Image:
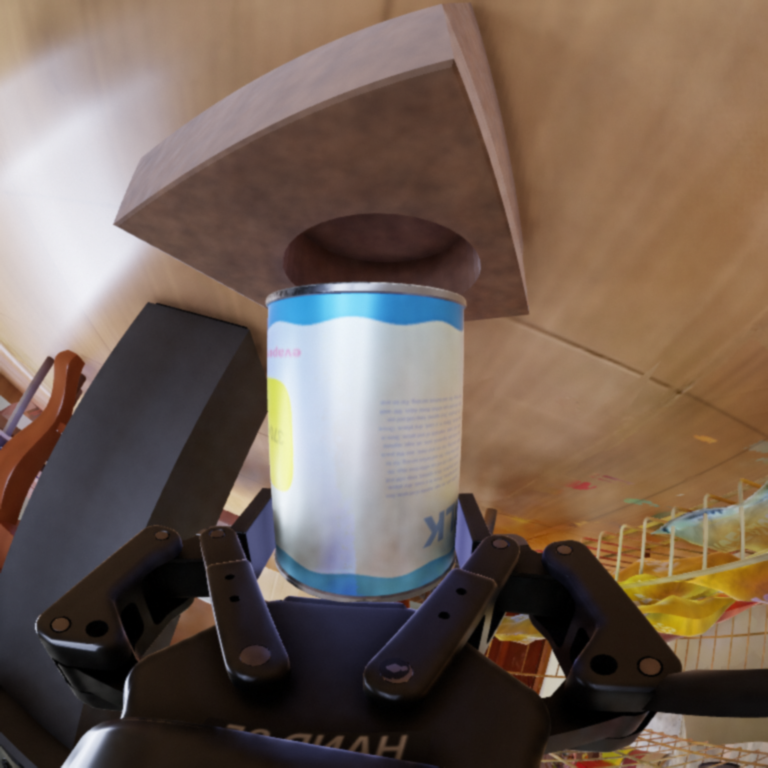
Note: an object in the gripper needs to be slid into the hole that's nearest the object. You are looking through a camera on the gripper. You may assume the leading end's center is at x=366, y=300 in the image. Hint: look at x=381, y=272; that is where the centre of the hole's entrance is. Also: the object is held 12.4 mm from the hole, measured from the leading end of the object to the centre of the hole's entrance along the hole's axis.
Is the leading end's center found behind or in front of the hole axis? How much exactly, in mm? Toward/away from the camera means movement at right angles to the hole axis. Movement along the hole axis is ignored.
0.5 mm in front
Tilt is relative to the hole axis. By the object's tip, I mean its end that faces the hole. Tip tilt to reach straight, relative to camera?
16.2° away from the camera.
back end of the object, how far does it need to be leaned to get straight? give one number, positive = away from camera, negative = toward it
-16.2°
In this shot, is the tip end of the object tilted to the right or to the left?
It's tilted to the left.
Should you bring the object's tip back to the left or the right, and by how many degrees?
The right, 1.5°
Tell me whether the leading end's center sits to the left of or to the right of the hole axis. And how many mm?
5.4 mm left
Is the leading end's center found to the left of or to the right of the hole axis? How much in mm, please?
5.4 mm left
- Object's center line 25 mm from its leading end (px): x=365, y=367
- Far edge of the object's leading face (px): x=366, y=312
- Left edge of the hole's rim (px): x=284, y=271
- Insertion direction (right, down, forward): [0.03, -0.98, 0.22]
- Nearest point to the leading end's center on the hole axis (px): x=380, y=301
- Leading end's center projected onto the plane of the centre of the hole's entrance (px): x=367, y=271
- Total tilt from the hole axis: 16.2°
